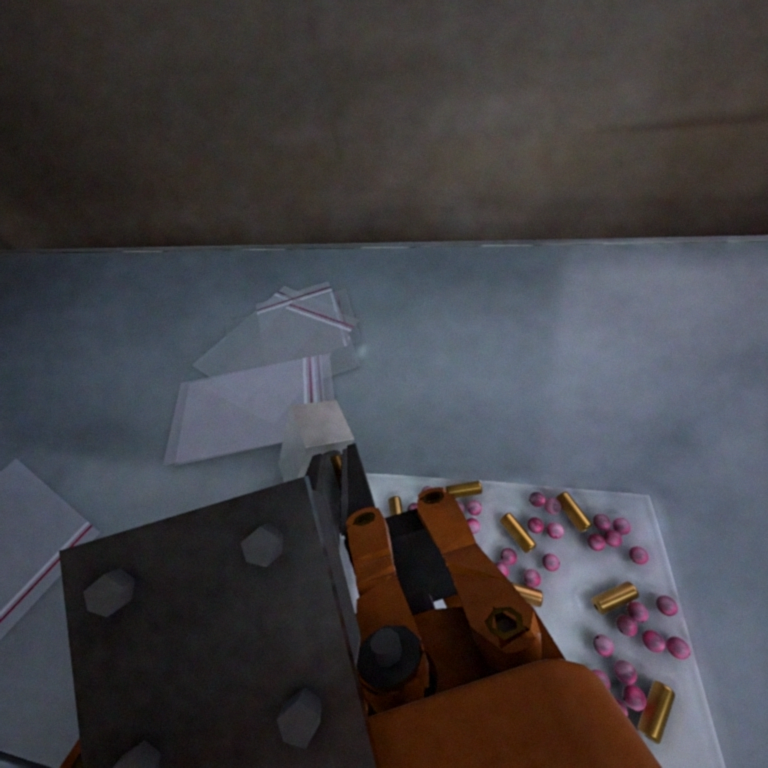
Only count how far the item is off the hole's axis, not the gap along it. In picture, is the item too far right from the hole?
Yes
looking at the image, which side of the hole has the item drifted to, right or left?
right
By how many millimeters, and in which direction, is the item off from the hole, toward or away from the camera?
8.0 mm toward the camera
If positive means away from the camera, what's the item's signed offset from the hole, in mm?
-8.0 mm
